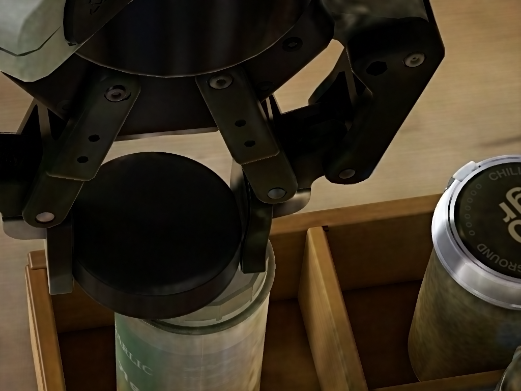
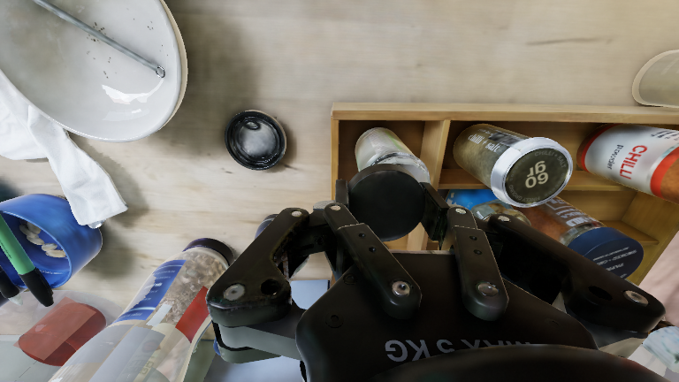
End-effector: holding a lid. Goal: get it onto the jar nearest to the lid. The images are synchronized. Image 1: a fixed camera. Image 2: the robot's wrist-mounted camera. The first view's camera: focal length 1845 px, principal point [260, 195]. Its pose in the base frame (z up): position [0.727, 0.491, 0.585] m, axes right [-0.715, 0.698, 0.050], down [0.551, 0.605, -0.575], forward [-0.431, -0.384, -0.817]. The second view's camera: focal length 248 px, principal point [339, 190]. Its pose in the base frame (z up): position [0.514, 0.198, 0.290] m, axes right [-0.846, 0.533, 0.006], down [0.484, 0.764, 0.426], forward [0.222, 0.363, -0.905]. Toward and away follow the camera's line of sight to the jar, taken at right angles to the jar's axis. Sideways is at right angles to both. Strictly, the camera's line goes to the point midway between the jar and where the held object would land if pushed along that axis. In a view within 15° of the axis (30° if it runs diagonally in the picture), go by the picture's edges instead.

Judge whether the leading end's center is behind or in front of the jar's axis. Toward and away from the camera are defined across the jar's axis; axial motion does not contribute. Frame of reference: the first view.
in front

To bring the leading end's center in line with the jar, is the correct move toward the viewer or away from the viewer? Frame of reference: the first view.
away

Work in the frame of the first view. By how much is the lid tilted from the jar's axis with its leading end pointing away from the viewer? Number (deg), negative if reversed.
-1

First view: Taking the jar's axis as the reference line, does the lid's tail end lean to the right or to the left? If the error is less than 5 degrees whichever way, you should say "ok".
ok

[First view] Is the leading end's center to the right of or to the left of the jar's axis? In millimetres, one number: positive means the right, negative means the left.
-11.4
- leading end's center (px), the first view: [153, 245]
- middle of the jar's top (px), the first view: [193, 243]
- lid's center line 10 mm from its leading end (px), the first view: [154, 225]
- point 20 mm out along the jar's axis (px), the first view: [194, 204]
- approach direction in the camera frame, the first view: [-0.05, 0.58, 0.82]
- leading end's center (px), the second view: [381, 199]
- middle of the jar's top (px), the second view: [398, 192]
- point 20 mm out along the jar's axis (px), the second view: [406, 206]
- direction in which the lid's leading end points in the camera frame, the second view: [-0.03, -0.41, 0.91]
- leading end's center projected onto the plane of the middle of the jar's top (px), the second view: [380, 195]
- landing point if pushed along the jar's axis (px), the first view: [153, 257]
